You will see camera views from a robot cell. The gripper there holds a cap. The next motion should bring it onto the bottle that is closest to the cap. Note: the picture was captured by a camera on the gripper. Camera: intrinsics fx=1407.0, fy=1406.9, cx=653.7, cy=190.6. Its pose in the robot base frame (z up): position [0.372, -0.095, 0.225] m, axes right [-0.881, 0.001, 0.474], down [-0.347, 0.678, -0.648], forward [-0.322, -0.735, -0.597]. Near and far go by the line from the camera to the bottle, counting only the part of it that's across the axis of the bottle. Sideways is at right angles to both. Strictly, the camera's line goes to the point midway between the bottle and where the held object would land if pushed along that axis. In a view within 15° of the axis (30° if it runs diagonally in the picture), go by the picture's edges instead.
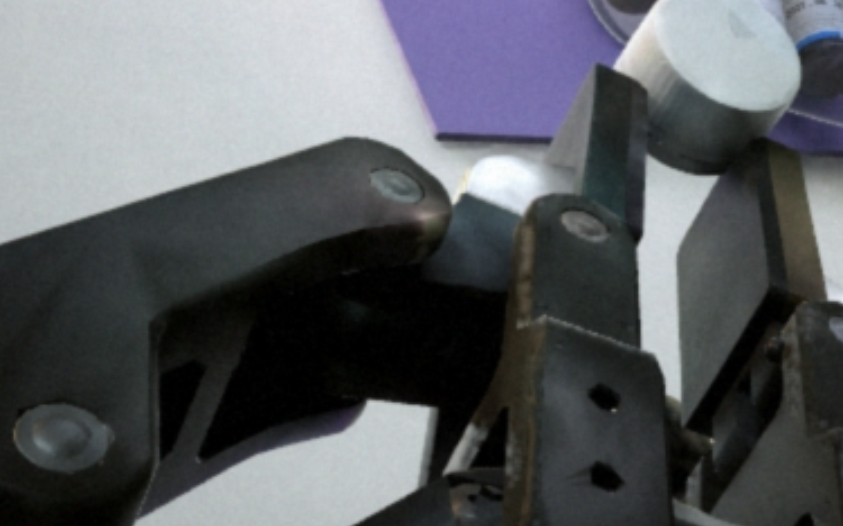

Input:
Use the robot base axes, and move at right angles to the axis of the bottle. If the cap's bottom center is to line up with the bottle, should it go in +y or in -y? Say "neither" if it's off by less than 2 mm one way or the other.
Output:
+y

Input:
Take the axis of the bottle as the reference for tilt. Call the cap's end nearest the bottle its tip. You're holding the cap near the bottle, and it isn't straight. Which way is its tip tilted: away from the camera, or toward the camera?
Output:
away

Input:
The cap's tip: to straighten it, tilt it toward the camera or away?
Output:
Toward, by 9°.

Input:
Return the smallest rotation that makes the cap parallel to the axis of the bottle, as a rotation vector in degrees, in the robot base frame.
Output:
[9, -3, 0]

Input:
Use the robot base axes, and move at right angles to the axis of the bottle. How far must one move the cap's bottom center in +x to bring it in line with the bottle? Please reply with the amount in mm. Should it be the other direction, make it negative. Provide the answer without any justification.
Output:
-18.4

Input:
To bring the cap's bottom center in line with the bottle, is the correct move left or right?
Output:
Right

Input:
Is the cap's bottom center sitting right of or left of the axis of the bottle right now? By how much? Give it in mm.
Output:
25.9 mm left

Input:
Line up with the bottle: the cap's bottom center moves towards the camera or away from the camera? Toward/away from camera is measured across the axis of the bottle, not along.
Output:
Towards

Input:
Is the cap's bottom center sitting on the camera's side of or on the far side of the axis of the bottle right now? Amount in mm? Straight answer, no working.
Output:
10.1 mm to the far side

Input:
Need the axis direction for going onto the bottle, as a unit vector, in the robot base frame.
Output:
[0.00, 0.00, -1.00]
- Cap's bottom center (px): [682, 110]
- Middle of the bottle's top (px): [665, 438]
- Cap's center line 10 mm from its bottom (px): [716, 62]
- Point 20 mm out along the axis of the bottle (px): [736, 356]
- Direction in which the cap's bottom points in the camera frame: [-0.42, 0.56, 0.72]
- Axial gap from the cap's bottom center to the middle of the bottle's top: 38.8 mm
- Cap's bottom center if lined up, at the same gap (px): [813, 269]
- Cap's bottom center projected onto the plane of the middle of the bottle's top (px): [555, 288]
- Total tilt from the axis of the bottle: 9°
